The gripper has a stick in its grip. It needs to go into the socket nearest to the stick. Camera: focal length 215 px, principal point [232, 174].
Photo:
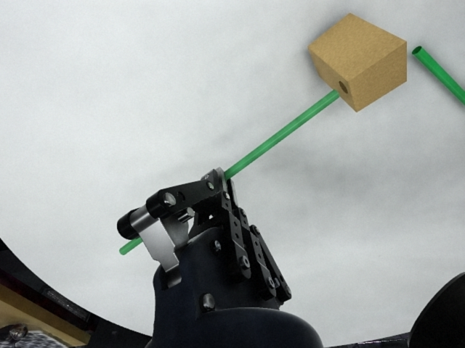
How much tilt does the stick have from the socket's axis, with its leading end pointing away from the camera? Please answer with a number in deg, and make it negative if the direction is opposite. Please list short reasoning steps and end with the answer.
If it were straight, the stick would be seen about 78° from end-on
It's seen about 68° from end-on
Its back end leans 78 - 68 = 10° toward the camera, so its leading end points away from the camera
So: 10
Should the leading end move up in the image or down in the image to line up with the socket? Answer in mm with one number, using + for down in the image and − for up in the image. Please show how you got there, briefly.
Leading end at [336, 93], socket at [343, 87]
Gap along the axis ≈ 5.8 mm
Pushed straight in, it lands at [343, 88]
Its miss has a component of 1.1 px down in the image
Scale that way ≈ 1.25 px/mm
Offset = 1.1 / 1.25 = 0.9 mm
So: -0.9
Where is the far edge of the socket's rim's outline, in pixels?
[341, 88]
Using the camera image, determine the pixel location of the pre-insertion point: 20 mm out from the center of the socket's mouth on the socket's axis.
[320, 103]
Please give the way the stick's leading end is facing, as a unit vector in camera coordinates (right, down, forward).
[0.79, -0.58, -0.17]
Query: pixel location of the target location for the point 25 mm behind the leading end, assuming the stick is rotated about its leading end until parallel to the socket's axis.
[308, 112]
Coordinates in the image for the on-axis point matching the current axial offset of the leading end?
[336, 92]
